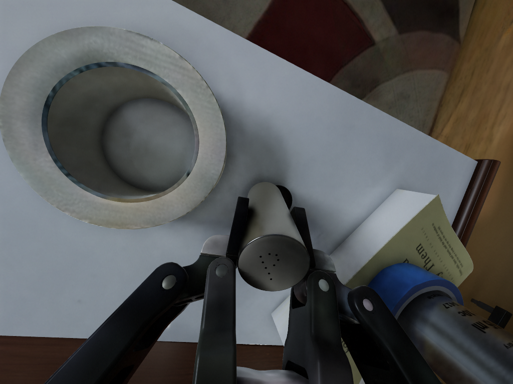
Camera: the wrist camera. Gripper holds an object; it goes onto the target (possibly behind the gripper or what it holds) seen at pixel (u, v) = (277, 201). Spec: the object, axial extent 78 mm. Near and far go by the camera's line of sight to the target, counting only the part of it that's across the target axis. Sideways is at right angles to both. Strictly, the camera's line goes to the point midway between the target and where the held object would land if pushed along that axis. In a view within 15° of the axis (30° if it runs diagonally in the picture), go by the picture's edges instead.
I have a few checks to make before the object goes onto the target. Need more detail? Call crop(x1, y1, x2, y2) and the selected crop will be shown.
crop(220, 130, 380, 290)
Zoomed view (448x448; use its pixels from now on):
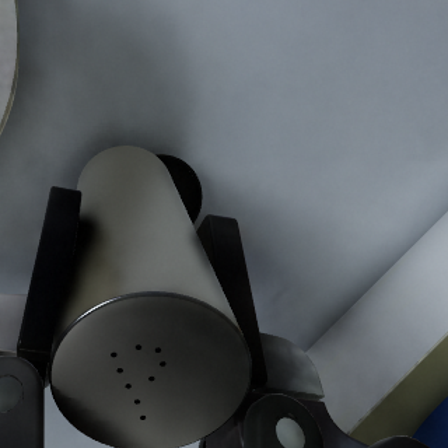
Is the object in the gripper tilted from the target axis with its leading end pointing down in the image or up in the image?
Up
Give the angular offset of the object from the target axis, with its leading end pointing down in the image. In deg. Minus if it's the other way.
-16
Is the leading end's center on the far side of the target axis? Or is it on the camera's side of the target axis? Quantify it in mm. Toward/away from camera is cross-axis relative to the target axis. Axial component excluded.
Camera's side, 15.4 mm
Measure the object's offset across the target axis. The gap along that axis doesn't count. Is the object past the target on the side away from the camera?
No
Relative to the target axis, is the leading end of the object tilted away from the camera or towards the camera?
Away
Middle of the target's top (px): (159, 199)
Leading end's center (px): (124, 191)
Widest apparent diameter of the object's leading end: 96 px
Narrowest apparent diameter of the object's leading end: 88 px
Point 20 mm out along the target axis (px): (181, 212)
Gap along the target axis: 8.4 mm
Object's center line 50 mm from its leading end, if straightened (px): (183, 231)
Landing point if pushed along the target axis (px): (118, 187)
